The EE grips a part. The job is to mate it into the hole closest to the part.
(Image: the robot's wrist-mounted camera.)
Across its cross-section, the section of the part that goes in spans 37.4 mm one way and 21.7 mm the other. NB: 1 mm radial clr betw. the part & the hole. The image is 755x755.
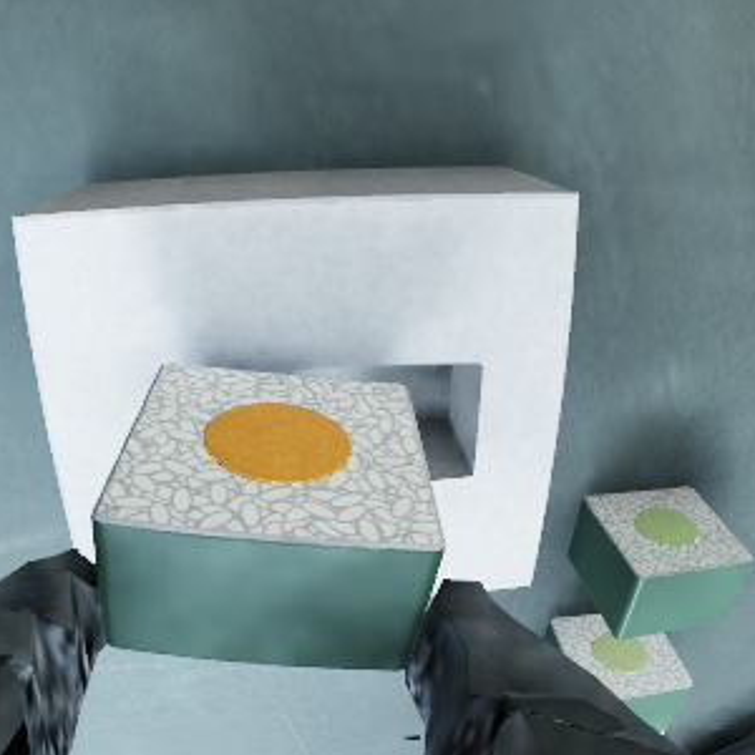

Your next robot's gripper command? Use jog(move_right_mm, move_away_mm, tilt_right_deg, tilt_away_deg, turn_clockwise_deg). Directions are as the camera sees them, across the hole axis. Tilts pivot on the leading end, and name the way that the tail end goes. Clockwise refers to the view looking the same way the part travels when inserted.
jog(14.9, 7.2, 2, -4, -7)
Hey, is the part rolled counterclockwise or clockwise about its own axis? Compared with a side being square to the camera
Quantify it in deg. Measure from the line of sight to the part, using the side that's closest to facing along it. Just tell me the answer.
1° clockwise
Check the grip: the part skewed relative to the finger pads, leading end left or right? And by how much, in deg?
0°
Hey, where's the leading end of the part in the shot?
[278, 431]
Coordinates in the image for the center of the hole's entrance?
[369, 428]
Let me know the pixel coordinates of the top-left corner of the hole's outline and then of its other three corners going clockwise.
[252, 370], [483, 360], [473, 478], [261, 489]
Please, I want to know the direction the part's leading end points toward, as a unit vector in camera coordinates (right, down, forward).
[0.05, -0.37, 0.93]
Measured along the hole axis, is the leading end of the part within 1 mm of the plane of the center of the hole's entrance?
no
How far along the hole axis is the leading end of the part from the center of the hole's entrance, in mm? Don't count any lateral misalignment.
11 mm
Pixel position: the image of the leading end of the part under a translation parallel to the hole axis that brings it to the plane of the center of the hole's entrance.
[280, 400]
